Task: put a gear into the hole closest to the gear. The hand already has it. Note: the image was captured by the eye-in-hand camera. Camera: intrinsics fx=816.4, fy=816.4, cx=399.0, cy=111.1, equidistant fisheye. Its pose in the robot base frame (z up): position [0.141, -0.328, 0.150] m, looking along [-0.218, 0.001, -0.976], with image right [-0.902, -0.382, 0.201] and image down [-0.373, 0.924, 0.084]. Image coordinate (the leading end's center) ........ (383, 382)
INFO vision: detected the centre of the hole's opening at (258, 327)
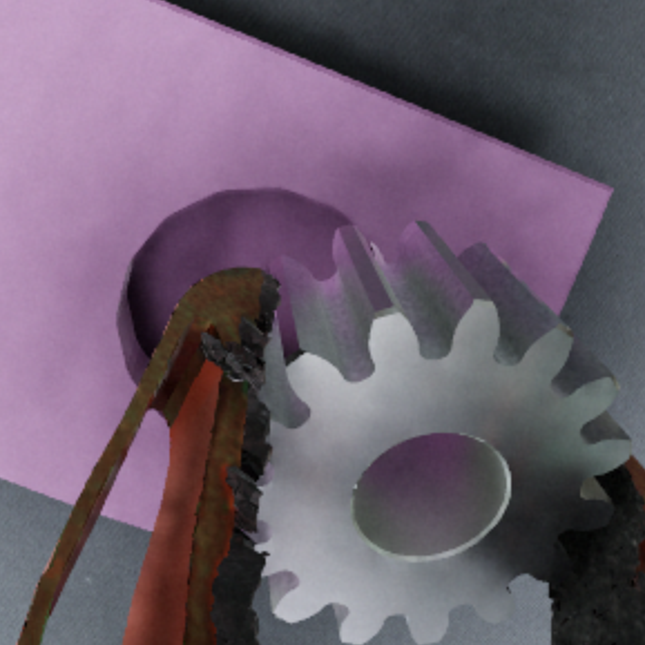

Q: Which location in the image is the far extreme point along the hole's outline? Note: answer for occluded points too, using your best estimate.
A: (295, 448)
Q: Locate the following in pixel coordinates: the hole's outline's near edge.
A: (221, 190)
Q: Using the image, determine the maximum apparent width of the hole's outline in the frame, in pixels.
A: 281 px
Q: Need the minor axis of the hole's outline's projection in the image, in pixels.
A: 263 px
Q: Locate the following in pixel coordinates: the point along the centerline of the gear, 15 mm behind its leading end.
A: (410, 447)
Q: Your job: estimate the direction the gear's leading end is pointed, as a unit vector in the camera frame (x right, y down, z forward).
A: [-0.20, -0.16, 0.97]
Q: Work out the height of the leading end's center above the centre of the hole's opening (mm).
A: 35.9 mm
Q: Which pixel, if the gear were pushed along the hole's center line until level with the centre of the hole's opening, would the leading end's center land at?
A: (343, 295)
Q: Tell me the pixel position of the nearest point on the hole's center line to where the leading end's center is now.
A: (270, 425)
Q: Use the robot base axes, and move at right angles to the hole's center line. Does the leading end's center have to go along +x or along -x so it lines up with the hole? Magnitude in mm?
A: +x, 11.1 mm
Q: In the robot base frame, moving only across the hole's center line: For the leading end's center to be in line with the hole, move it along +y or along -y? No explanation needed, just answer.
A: +y
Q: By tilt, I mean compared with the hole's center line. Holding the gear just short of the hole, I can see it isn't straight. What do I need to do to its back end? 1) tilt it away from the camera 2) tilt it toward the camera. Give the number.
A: 2
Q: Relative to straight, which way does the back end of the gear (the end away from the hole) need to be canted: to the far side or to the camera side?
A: Camera side
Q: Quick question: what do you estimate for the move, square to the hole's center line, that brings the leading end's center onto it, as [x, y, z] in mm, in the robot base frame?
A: [11.1, 10.0, 0.0]
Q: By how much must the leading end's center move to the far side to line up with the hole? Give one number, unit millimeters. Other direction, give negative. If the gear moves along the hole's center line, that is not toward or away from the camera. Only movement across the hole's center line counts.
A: 1.7
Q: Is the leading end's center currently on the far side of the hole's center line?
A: No
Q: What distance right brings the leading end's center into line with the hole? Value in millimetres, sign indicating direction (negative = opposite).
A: -14.8
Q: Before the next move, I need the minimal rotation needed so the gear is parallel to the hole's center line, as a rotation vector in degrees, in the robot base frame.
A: [4, 2, 0]
